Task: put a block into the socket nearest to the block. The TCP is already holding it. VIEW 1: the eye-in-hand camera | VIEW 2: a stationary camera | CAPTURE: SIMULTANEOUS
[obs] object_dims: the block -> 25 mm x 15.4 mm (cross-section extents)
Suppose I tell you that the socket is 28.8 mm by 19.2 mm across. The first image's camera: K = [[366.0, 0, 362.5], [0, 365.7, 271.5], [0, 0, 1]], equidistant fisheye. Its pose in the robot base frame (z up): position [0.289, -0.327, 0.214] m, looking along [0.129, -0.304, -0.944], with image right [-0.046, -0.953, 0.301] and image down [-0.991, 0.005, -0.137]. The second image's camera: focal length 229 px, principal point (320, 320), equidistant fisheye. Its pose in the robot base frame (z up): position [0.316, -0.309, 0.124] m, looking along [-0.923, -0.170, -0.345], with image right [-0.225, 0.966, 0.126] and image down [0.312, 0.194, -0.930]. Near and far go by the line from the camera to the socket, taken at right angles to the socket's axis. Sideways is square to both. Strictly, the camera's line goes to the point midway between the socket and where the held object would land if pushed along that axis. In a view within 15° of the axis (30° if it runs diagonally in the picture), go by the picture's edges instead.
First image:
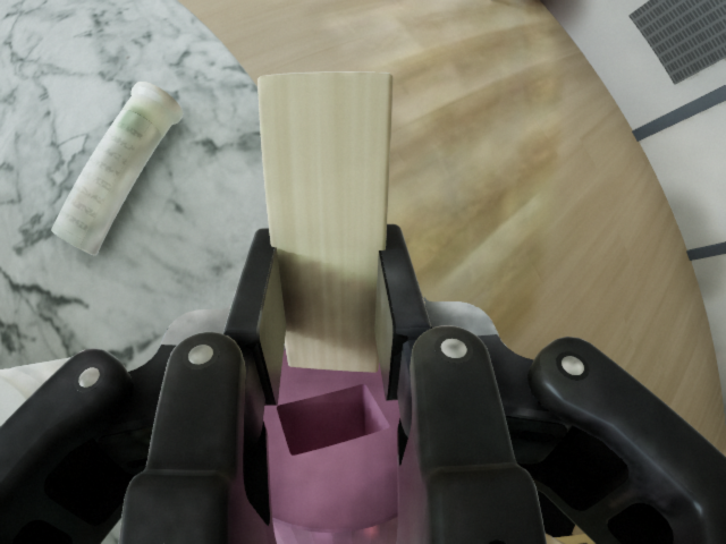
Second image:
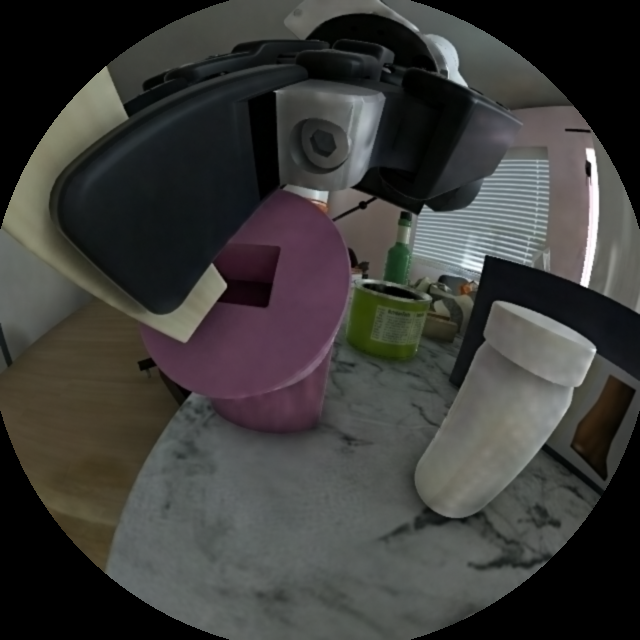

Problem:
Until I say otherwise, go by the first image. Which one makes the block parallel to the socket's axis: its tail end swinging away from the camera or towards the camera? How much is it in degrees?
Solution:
Away, 4°
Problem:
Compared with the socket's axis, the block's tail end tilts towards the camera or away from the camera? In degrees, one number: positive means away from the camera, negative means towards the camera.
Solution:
-4
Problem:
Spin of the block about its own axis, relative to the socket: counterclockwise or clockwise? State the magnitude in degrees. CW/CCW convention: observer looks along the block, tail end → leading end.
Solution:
Clockwise, 25°
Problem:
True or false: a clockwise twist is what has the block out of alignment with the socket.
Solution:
True
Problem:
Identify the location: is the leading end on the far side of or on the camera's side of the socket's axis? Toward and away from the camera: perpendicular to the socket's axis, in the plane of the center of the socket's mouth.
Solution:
Far side
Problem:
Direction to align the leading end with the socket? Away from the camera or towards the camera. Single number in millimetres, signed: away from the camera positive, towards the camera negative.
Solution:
-13
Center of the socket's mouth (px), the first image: (331, 417)
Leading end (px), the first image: (335, 351)
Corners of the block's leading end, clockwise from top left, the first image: (298, 331), (379, 336), (378, 373), (287, 367)
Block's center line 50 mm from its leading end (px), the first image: (330, 182)
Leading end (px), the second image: (173, 287)
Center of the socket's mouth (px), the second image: (227, 271)
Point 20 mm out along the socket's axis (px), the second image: (198, 231)
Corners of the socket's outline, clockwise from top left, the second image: (197, 242), (281, 246), (267, 308), (179, 297)
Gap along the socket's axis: 14 mm
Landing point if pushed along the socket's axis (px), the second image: (200, 306)
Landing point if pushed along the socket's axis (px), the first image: (337, 386)
